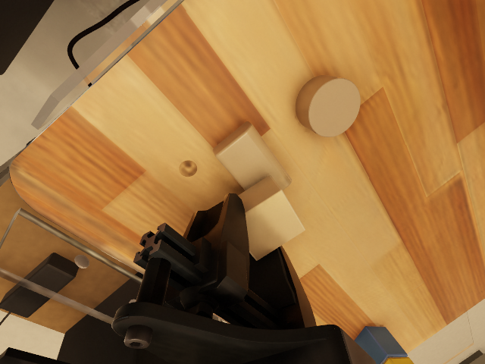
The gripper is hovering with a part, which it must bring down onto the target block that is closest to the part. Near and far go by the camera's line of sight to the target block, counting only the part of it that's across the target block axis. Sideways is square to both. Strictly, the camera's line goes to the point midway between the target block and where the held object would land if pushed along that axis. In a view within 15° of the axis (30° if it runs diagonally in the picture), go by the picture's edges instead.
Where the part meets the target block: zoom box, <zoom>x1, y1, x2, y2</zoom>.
<zoom>130, 100, 360, 330</zoom>
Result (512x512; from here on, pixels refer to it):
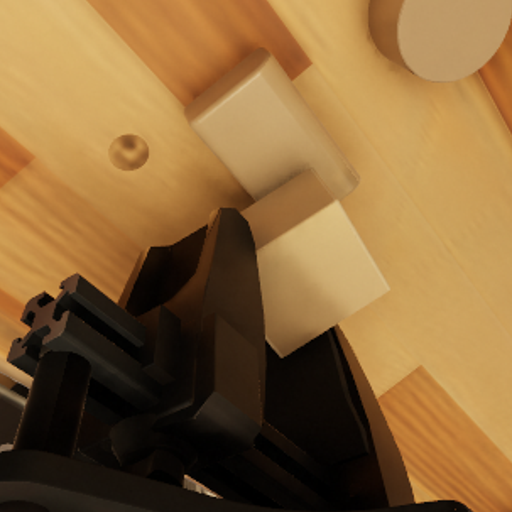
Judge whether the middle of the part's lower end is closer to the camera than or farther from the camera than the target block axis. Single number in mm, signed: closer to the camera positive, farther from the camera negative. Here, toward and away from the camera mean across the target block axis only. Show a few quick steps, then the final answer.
Leading end at (284, 242), target block at (281, 158)
Gap along the axis ≈ 2.1 mm
Pushed straight on, it lands at (281, 237)
Its miss has a component of 65.0 px farther from the camera
Scale that way ≈ 3.62 px/mm
Offset = 65.0 / 3.62 = 18.0 mm
So: -18.0
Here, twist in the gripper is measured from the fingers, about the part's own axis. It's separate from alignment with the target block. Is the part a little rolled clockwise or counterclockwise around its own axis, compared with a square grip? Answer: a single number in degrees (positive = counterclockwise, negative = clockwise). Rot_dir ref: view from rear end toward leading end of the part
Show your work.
Across its leading end, its midline runs from (231, 275) to (337, 207)
Square in the fingers, that would run from (235, 279) to (334, 203)
So it's rolled about 6° clockwise
So: -6
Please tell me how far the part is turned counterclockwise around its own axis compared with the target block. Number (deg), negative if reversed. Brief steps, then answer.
Across its leading end, its midline runs from (231, 275) to (337, 207)
Matched to the target block, that would run from (235, 279) to (334, 203)
So it's rolled about 6° clockwise
So: -6
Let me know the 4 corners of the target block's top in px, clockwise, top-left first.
(188, 125), (268, 59), (362, 187), (292, 242)
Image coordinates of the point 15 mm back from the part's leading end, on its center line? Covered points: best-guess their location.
(305, 280)
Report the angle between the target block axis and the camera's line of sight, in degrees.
31 degrees
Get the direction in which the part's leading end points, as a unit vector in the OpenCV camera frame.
[-0.25, -0.45, 0.86]
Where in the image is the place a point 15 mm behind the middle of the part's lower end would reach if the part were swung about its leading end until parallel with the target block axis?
(306, 279)
